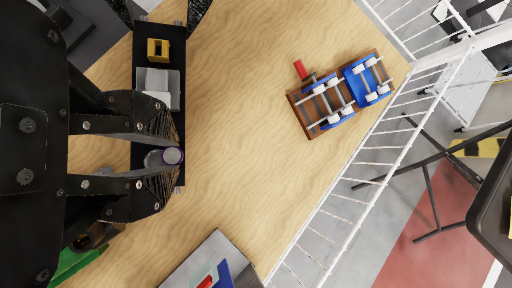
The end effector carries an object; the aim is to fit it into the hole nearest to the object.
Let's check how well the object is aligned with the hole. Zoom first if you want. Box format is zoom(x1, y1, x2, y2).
zoom(120, 100, 220, 200)
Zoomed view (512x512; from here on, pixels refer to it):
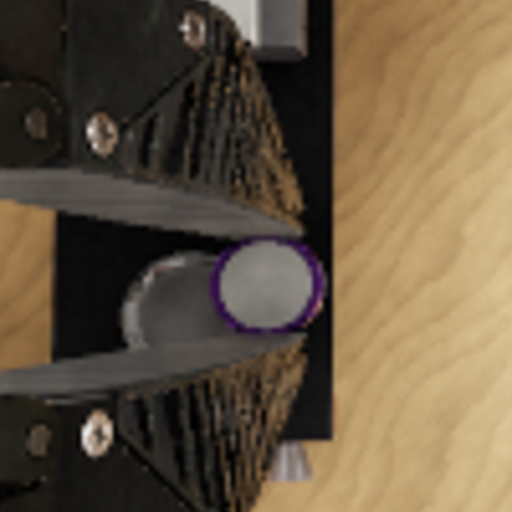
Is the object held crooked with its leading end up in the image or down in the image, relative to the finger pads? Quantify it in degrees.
0 deg
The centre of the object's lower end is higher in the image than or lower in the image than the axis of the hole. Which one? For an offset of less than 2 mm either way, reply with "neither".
higher
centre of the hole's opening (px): [191, 316]
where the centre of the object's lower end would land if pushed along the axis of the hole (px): [274, 285]
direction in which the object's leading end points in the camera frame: [-0.27, 0.06, 0.96]
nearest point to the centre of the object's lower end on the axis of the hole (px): [184, 318]
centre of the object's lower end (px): [271, 285]
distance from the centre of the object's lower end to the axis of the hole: 15.2 mm
